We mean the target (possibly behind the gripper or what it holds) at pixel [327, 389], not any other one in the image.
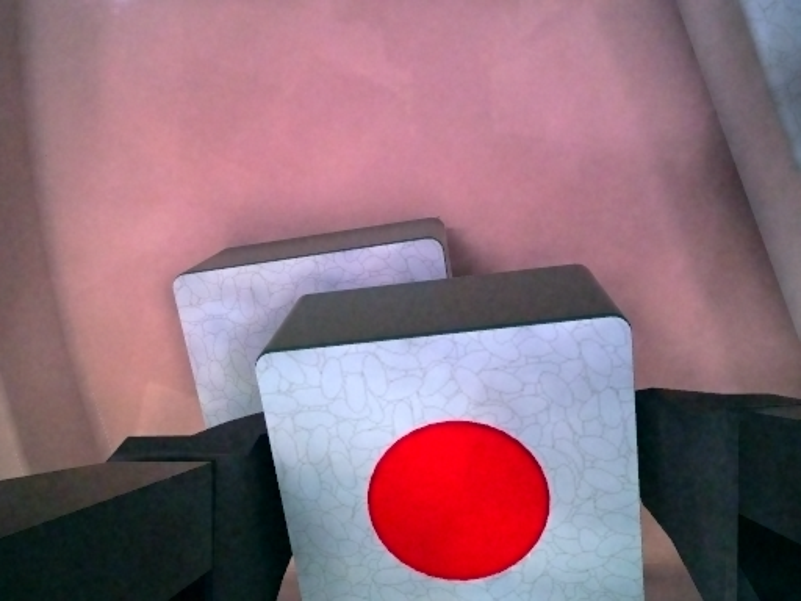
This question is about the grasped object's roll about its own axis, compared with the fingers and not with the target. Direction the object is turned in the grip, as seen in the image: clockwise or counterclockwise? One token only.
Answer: counterclockwise

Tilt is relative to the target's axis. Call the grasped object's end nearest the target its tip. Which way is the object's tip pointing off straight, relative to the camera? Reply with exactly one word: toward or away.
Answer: toward

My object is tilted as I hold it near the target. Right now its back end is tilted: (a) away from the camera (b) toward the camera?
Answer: a

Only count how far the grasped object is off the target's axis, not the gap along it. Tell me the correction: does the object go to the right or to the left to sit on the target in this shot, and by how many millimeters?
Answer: To the left, 17 millimeters

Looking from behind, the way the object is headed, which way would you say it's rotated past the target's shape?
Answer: Clockwise.

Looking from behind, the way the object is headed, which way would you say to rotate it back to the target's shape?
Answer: Counterclockwise.
